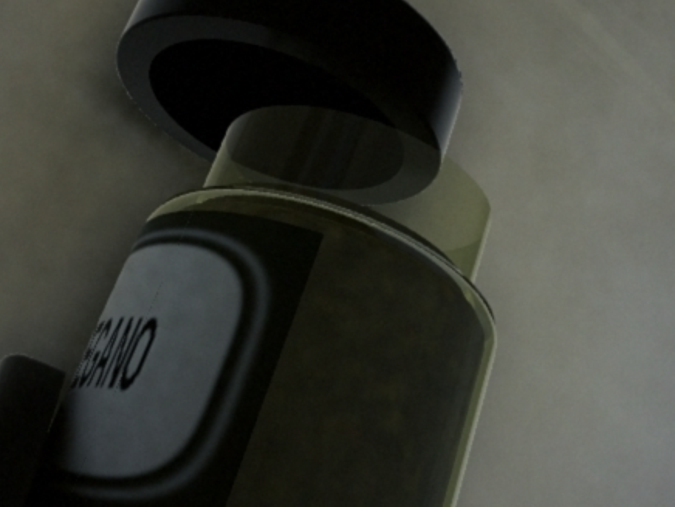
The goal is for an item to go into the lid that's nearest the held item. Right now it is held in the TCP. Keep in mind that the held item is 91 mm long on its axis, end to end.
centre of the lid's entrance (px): [275, 121]
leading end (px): [356, 184]
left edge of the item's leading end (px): [226, 135]
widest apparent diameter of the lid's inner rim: 271 px
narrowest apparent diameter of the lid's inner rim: 121 px
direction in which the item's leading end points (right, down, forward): [0.31, -0.83, 0.46]
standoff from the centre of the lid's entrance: 6 mm
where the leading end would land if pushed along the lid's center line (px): [370, 143]
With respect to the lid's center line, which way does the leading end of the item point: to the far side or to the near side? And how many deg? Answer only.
far side, 0.5°
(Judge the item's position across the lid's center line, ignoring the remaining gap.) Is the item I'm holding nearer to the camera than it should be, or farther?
It's nearer than it should be.
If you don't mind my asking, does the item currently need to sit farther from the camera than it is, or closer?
farther
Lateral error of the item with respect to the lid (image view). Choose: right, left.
Right
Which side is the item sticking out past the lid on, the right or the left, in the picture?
right
